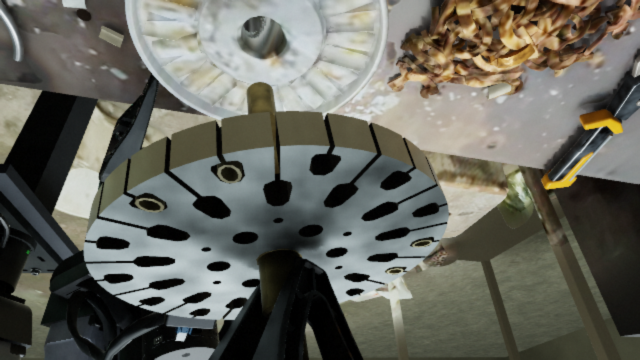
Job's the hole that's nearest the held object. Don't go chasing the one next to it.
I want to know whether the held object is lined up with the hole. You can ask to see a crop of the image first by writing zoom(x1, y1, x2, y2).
zoom(180, 20, 360, 200)
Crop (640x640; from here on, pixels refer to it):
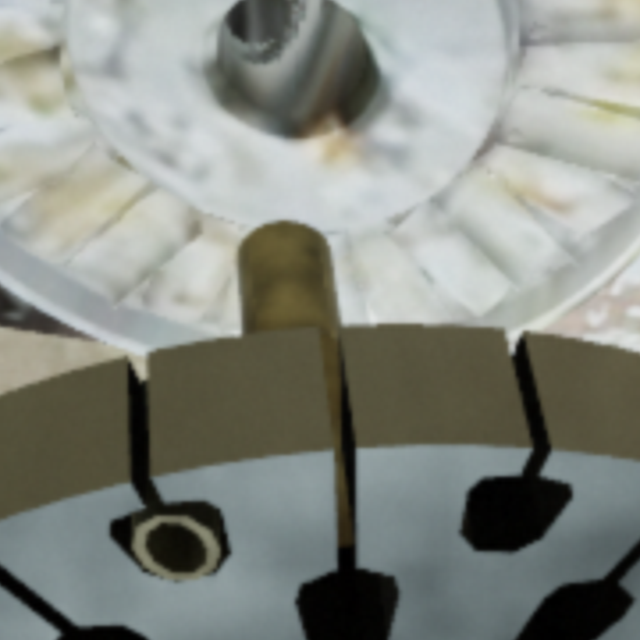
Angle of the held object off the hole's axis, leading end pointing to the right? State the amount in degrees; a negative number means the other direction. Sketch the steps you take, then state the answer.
Leading end at x=284, y=256
50 mm back along its center line: x=316, y=543
If it were straight, that would be at x=265, y=545
The difference has a component of 51.0 px to the right
At about 8.56 px/mm, that's 51.0 / 8.56 = 6.0 mm
Its back end leans asin(6.0 / 50) = 7° that way, so its leading end points to the left
So: -7
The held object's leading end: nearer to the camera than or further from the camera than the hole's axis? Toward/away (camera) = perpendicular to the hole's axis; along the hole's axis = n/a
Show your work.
Leading end at x=284, y=256, hole at x=290, y=65
Gap along the axis ≈ 33.4 mm
Pushed straight in, it lands at x=293, y=106
Its miss has a component of 40.1 px further from the camera
Scale that way ≈ 5.69 px/mm
Offset = 40.1 / 5.69 = 7.0 mm
So: further
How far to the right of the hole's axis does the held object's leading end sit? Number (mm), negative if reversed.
+0.9
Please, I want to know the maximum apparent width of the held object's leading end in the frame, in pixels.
97 px
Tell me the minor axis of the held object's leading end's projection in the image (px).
73 px
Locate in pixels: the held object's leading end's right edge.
x=331, y=257
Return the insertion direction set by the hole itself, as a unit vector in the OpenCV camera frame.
[-0.04, -0.81, 0.59]
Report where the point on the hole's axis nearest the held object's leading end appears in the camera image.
x=280, y=216
